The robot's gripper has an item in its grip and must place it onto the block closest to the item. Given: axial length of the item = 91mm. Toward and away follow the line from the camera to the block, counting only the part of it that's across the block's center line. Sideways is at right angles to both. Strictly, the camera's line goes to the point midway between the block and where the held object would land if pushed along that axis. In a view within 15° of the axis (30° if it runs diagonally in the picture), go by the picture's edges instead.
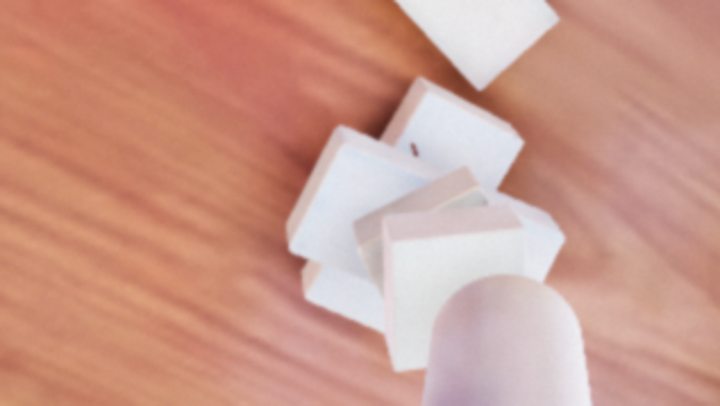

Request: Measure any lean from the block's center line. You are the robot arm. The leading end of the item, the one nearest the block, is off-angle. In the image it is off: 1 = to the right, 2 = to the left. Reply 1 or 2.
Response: 1
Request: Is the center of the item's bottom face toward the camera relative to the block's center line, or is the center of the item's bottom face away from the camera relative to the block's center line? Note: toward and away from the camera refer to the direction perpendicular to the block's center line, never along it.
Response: away
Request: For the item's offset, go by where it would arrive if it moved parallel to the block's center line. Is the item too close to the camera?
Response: No.
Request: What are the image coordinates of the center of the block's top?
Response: (460, 300)
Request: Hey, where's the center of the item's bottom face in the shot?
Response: (506, 341)
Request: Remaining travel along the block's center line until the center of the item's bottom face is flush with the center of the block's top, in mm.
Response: 15.3 mm
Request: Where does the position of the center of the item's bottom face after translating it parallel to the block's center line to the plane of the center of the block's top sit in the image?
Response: (488, 305)
